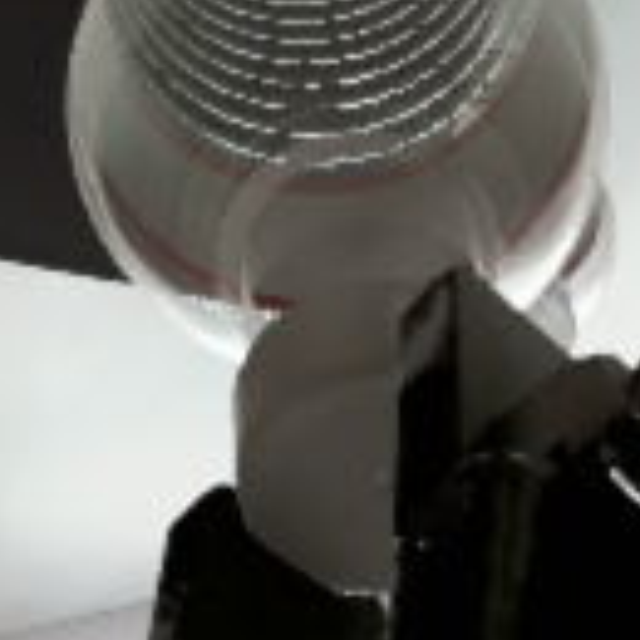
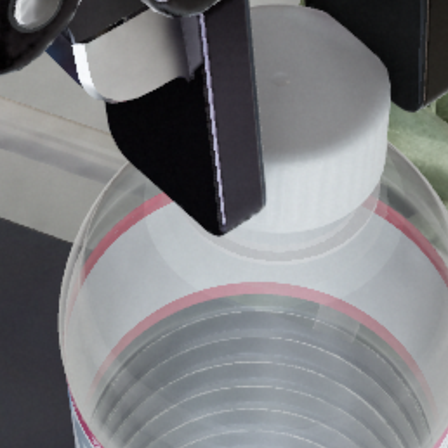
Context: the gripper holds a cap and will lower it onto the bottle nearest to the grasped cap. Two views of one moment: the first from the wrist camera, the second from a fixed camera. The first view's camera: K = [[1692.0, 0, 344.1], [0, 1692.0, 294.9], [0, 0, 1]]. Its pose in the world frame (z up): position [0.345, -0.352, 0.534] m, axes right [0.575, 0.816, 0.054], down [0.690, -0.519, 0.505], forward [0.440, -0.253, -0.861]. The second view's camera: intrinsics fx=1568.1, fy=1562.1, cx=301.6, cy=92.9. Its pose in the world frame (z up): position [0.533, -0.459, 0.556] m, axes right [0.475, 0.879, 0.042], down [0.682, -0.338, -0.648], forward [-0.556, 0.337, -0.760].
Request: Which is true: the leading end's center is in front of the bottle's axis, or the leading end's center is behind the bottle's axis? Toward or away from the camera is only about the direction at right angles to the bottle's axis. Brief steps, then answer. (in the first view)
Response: The first view: leading end at (376, 405), bottle at (360, 264)
The second view: leading end at (278, 145), bottle at (276, 172)
Let g be the gap along the axis, d the offset away from the first view's camera, and s the offset to the right in the first view
s ≈ -0.2 mm
In the first view it looks 13.6 mm out along the axis: 0.49 g + 0.87 d = 13.6
In the second view it looks 3.5 mm out along the axis: 0.61 g - 0.79 d + 0.02 s = 3.5
Solving: g = 15.0 mm, d = 7.2 mm
Final answer: behind
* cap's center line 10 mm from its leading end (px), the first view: (383, 466)
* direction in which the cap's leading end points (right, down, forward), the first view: [-0.05, -0.50, 0.87]
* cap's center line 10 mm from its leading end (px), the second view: (280, 93)
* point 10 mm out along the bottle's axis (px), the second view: (278, 126)
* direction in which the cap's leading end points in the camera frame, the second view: [-0.04, 0.66, 0.75]
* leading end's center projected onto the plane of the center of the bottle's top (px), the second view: (274, 214)
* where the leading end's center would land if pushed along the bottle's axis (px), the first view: (366, 324)
